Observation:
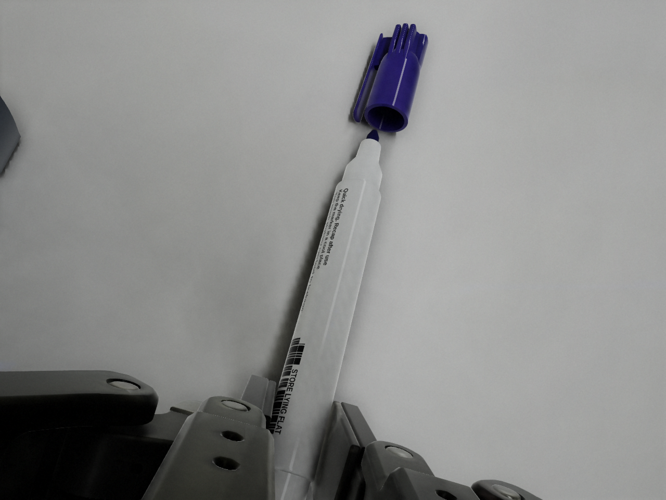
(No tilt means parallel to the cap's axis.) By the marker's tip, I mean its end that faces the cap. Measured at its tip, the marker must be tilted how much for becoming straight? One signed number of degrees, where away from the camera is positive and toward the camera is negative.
-9°
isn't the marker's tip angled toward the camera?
no
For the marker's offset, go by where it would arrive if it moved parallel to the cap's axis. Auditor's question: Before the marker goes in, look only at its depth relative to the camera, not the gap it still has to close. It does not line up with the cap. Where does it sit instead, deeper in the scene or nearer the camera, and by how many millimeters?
Deeper in the scene, 3 mm
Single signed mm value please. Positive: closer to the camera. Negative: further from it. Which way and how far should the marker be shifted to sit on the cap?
3
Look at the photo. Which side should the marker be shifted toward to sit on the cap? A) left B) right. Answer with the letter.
B
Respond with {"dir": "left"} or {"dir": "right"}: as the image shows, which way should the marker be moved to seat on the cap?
{"dir": "right"}
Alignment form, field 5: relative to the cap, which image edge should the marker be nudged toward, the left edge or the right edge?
Right edge
